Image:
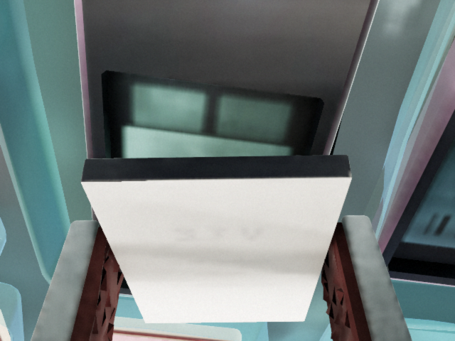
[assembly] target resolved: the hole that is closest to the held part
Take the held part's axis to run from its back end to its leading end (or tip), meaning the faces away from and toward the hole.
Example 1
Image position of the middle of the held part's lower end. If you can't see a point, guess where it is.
(221, 249)
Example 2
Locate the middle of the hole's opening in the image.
(199, 209)
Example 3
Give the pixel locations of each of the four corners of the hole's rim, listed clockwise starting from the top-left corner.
(100, 67), (328, 97), (267, 305), (110, 287)
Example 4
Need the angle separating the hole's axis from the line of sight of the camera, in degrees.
45
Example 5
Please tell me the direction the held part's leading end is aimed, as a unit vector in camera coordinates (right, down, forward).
[-0.01, -0.82, 0.57]
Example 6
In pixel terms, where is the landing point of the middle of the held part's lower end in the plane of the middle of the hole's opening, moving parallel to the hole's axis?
(225, 204)
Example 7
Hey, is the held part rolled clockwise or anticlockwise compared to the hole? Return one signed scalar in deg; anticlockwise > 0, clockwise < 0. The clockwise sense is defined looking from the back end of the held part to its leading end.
+7
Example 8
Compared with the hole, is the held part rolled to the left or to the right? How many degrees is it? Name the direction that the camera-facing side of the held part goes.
7° left
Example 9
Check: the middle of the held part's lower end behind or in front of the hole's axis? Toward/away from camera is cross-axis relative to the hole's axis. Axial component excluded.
in front
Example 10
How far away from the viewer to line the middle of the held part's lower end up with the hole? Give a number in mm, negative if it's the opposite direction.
+2.4
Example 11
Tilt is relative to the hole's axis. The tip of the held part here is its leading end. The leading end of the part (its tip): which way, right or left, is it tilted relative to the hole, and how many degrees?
Left, 5°
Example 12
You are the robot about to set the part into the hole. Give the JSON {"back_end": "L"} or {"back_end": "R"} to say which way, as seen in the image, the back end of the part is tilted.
{"back_end": "R"}
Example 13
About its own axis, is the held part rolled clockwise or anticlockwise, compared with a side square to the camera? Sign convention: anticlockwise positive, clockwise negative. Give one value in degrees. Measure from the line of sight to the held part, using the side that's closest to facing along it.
+1
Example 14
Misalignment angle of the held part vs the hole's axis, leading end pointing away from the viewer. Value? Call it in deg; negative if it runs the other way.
-14
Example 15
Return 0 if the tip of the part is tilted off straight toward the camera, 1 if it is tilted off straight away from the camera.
0
